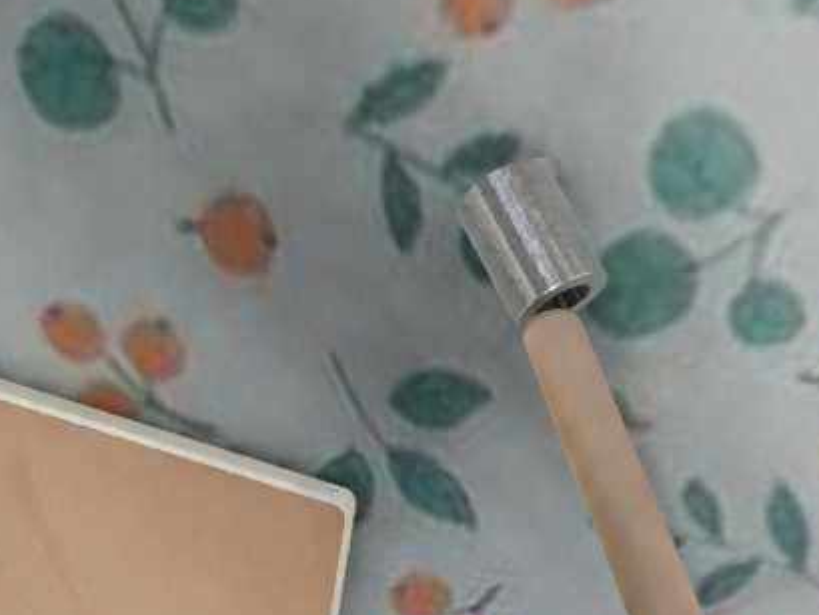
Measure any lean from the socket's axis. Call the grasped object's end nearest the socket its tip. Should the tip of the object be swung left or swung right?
It should be swung left.
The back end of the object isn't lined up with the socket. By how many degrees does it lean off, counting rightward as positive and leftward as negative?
-6°
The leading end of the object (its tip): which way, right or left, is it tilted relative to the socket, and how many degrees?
Right, 6°
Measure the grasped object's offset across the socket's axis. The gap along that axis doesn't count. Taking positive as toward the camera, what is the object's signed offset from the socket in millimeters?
+3 mm
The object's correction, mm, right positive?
6 mm
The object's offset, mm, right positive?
-6 mm
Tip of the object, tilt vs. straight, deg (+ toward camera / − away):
-20°
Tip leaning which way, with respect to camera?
Away from the camera.
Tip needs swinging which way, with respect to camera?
Toward the camera.
